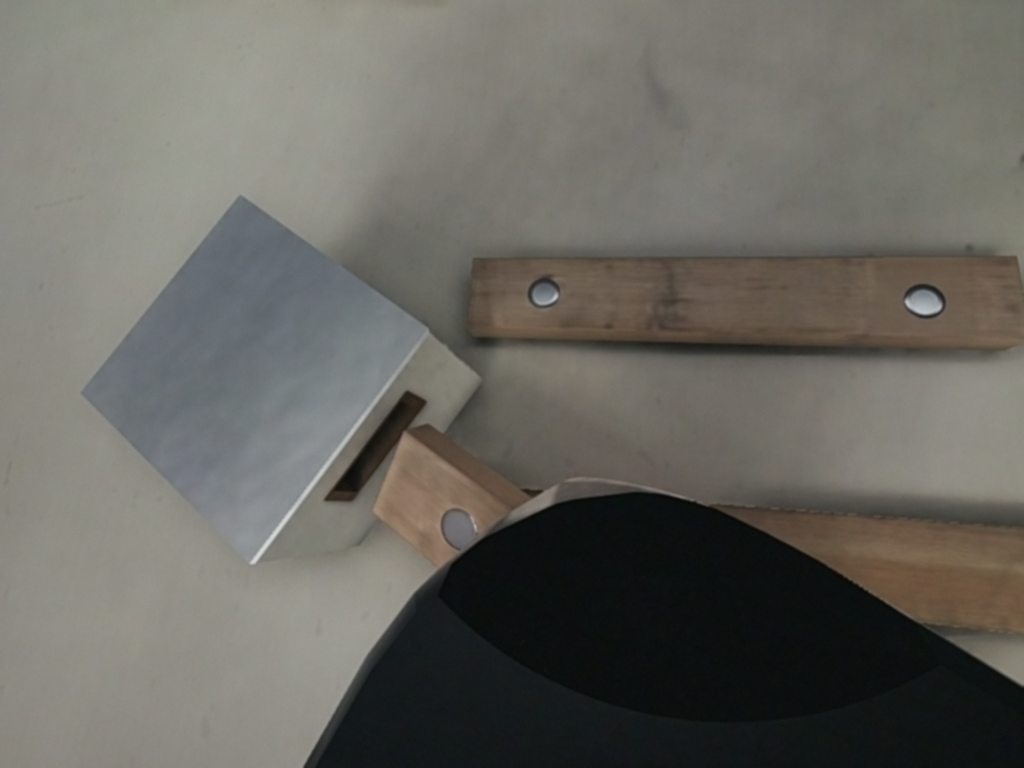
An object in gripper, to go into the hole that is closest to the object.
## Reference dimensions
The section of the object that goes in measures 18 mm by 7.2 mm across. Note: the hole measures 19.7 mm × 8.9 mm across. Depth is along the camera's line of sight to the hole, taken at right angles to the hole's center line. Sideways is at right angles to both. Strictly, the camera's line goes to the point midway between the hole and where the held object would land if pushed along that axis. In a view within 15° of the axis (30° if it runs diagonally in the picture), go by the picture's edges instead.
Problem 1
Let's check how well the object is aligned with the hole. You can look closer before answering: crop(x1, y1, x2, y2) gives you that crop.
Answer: crop(310, 330, 530, 550)
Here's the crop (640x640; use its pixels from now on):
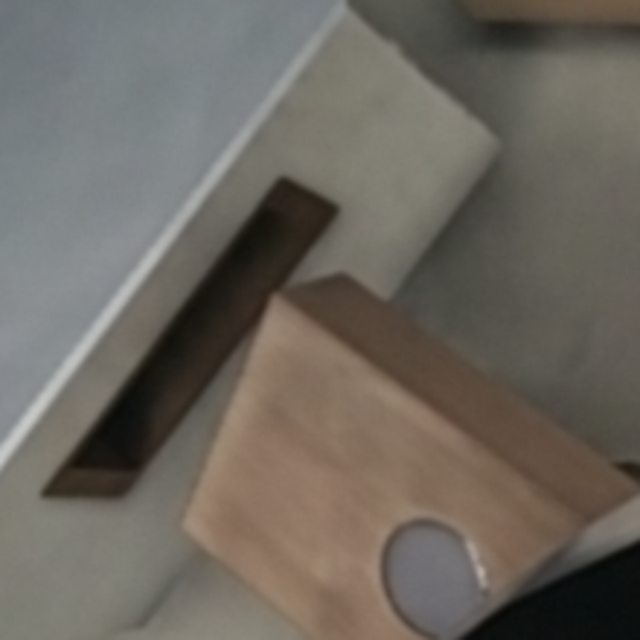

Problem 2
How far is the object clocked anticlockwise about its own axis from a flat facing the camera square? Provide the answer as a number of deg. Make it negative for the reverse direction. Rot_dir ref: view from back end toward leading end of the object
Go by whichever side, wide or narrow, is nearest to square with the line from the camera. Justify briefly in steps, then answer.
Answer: Across its leading end, its midline runs from (213,509) to (308,278)
Square to the camera, that would run from (165,515) to (349,285)
So it's rolled about 35° anticlockwise
So: 35

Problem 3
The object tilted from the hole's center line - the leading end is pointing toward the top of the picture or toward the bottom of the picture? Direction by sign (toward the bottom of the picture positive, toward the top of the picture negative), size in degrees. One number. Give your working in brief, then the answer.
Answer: Leading end at (259,397)
10 mm back along its center line: (378,489)
If it were straight, that would be at (378,496)
The difference has a component of 5.1 px toward the top of the picture
At about 17.06 px/mm, that's 5.1 / 17.06 = 0.3 mm
Its back end leans asin(0.3 / 10) = 2° that way, so its leading end points toward the bottom of the picture
So: 2

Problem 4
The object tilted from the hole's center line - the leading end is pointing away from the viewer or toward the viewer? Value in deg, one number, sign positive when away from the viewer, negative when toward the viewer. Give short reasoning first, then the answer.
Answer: Leading end at (259,397)
10 mm back along its center line: (378,489)
If it were straight, that would be at (378,496)
The difference has a component of 3.6 px toward the viewer
At about 4.21 px/mm, that's 3.6 / 4.21 = 0.9 mm
Its back end leans asin(0.9 / 10) = 5° that way, so its leading end points away from the viewer
So: 5

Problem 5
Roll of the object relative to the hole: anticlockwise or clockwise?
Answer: Anticlockwise

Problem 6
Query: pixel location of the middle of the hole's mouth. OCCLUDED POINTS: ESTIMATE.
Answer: (198,343)

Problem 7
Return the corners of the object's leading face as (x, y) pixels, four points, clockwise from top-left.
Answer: (270,289), (344,268), (249,492), (173,527)

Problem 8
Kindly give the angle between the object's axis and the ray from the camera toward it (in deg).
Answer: 65°

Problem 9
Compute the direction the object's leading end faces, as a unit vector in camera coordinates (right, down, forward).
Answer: [-0.79, -0.50, 0.35]

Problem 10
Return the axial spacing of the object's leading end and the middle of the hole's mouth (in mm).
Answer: 5.5 mm

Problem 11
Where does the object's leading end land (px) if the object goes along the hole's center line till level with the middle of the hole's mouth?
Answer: (197,345)

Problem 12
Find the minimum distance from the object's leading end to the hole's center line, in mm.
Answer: 0.2 mm
